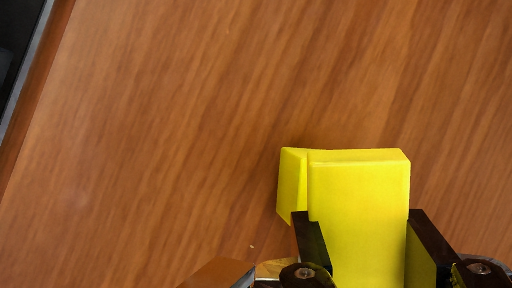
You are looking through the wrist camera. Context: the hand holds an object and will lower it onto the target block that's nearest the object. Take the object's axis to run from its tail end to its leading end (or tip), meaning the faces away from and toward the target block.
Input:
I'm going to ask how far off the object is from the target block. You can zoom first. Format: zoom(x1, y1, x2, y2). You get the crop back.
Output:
zoom(240, 48, 480, 288)
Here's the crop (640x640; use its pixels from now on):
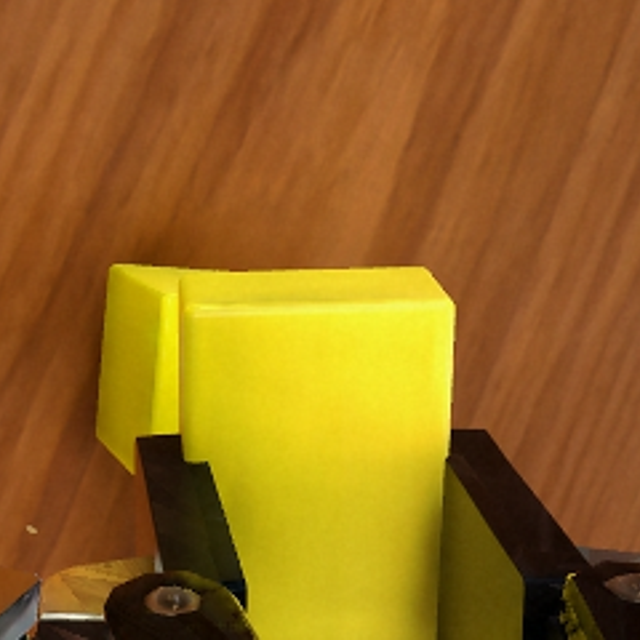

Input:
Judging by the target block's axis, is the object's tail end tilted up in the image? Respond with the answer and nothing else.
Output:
no

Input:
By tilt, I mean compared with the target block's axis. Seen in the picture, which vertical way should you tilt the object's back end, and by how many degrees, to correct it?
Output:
Up, 6°

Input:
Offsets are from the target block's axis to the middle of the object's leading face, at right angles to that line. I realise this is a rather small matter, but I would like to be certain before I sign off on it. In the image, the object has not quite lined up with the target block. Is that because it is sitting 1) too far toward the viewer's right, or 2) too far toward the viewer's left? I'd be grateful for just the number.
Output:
2

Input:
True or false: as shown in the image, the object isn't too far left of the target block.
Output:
False

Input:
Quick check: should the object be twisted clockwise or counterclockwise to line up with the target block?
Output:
clockwise

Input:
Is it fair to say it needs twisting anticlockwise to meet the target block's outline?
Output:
No

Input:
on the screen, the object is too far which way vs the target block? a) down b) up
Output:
a

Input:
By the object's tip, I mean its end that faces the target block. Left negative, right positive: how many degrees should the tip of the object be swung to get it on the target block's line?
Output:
-12°

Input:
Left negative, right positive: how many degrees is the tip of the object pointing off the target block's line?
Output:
12°

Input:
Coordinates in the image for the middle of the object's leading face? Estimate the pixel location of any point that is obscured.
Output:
(298, 511)

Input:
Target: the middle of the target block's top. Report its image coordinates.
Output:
(249, 398)

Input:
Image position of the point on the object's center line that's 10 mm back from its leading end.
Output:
(314, 548)

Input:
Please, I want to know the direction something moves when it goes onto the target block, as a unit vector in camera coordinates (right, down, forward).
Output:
[-0.21, -0.14, 0.97]

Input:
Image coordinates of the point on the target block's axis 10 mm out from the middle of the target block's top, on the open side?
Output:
(274, 415)

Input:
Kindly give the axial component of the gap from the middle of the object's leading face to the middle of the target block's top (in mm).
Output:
35.7 mm

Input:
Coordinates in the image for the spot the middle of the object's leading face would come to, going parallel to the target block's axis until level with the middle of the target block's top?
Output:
(203, 434)

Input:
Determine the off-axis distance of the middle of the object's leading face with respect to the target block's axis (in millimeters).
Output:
8.4 mm
